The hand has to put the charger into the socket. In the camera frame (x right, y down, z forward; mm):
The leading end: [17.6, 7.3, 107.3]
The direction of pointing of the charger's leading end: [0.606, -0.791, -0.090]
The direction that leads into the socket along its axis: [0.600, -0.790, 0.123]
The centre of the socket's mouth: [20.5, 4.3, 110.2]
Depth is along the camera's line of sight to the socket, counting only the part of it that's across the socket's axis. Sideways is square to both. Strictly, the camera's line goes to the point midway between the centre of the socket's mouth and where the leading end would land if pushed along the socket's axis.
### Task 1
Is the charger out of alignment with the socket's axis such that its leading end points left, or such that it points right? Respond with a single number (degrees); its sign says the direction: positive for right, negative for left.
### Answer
2
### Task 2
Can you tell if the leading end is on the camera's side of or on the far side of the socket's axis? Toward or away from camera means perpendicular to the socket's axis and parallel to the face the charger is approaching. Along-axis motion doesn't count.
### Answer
Camera's side
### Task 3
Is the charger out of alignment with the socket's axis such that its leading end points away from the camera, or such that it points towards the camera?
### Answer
Towards
